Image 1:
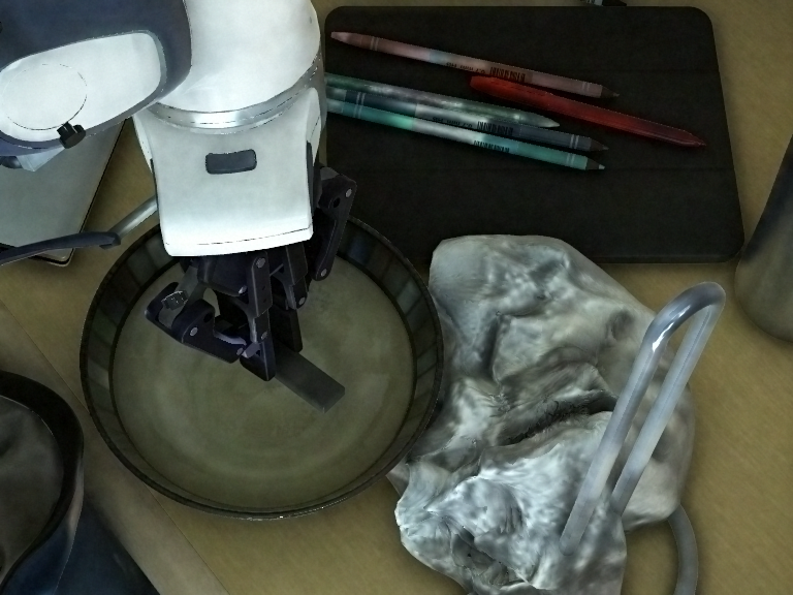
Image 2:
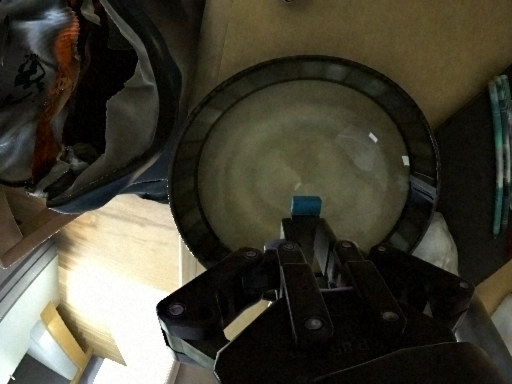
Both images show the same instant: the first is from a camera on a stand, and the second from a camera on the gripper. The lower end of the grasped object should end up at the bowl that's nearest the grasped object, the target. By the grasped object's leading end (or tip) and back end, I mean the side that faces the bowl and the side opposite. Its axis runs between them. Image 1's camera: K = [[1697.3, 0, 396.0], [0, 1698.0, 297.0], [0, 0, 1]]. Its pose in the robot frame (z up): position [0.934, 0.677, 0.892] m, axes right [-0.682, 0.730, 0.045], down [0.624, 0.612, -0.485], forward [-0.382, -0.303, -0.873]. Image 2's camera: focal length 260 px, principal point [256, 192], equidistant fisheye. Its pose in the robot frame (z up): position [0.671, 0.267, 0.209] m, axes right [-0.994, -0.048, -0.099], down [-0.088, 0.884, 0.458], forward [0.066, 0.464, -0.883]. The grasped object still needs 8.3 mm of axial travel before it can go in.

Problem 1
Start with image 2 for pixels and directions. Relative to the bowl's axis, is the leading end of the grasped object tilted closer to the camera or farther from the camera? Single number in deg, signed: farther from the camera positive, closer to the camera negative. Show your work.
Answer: If it were straight, the grasped object would be seen about 39° from end-on
It's seen about 34° from end-on
Its back end leans 39 - 34 = 5° closer to the camera, so its leading end points farther from the camera
So: +5

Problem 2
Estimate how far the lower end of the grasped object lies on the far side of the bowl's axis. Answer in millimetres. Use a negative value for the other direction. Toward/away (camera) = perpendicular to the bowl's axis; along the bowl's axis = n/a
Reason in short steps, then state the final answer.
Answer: Image 2: leading end at [301, 243], bowl at [309, 211]
Image 1: leading end at [285, 368], bowl at [262, 348]
Let g be the gap along the axis, d the offset away from image 2's camera, and s the offset to the right in image 2
s ≈ -7.5 mm
In image 2 it looks 20.6 mm out along the axis: 0.53 g + 0.85 d + 0.03 s = 20.6
In image 1 it looks -11.4 mm out along the axis: 0.46 g - 0.5 d + 0.73 s = -11.4
Solving: g = 8.2 mm, d = 19.4 mm
So: +19.4

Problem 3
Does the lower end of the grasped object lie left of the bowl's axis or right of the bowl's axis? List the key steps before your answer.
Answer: Leading end at [301, 243], bowl at [309, 211]
Gap along the axis ≈ 8.3 mm
Pushed straight in, it lands at [300, 235]
Its miss has a component of 10.7 px left
Scale that way ≈ 1.43 px/mm
Offset = 10.7 / 1.43 = 7.5 mm
So: Left

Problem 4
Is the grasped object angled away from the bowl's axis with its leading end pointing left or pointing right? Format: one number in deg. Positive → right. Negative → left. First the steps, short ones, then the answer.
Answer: Leading end at [301, 243]
10 mm back along its center line: [303, 251]
If it were straight, that would be at [301, 252]
The difference has a component of 1.3 px right
At about 1.52 px/mm, that's 1.3 / 1.52 = 0.9 mm
Its back end leans asin(0.9 / 10) = 5° that way, so its leading end points left
So: -5
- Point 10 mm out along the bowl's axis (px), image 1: [262, 339]
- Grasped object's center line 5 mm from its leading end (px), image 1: [285, 363]
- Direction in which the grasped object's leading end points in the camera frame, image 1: [-0.02, 0.58, 0.81]
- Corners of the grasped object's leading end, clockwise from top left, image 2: [292, 194], [320, 195], [308, 281], [284, 281]
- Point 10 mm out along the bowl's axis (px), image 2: [310, 219]
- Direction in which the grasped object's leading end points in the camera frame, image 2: [0.03, -0.38, 0.93]
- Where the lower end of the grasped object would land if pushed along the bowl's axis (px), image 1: [285, 374]

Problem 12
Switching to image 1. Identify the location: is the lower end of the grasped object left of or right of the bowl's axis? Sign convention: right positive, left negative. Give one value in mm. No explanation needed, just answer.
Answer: +12.0

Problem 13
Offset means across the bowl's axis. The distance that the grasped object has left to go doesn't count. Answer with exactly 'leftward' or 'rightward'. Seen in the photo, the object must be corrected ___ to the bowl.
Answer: leftward

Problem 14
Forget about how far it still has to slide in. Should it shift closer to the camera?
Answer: No

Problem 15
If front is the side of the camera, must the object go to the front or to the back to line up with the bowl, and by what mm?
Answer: To the back, 17.0 mm.
